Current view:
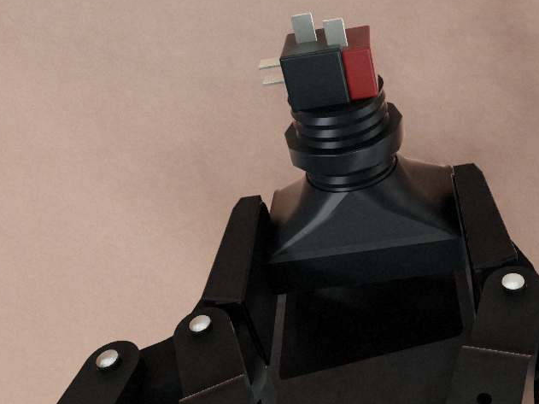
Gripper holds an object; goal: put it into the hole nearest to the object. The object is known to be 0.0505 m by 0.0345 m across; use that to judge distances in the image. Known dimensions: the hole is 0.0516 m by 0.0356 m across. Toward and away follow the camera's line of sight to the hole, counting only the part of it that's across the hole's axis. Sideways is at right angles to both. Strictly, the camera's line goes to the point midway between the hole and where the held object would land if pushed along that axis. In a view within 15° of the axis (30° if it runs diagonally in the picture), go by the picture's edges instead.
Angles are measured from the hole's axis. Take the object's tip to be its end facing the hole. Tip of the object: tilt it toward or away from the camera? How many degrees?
Away, 4°
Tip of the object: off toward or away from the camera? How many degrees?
Toward, 4°
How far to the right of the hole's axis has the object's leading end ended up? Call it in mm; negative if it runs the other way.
8.6
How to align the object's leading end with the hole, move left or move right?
left
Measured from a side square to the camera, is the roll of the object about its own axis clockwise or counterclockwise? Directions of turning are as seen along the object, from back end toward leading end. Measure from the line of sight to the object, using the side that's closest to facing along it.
clockwise
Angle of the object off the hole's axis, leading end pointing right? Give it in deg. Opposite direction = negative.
-13
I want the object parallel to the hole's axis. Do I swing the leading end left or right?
right
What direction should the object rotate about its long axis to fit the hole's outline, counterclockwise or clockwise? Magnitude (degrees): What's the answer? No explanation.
clockwise, 1 degree
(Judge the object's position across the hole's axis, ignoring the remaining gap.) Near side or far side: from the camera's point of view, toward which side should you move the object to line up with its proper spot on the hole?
Near side
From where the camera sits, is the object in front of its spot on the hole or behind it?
behind
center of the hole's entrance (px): (367, 305)
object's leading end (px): (367, 242)
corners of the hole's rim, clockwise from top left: (287, 281), (448, 235), (464, 334), (278, 381)
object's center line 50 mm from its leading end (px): (331, 72)
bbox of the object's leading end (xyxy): [268, 194, 469, 298]
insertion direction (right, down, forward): [0.35, 0.73, 0.59]
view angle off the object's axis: 54 degrees
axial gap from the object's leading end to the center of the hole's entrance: 17.6 mm
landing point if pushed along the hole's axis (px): (389, 283)
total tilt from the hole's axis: 14 degrees
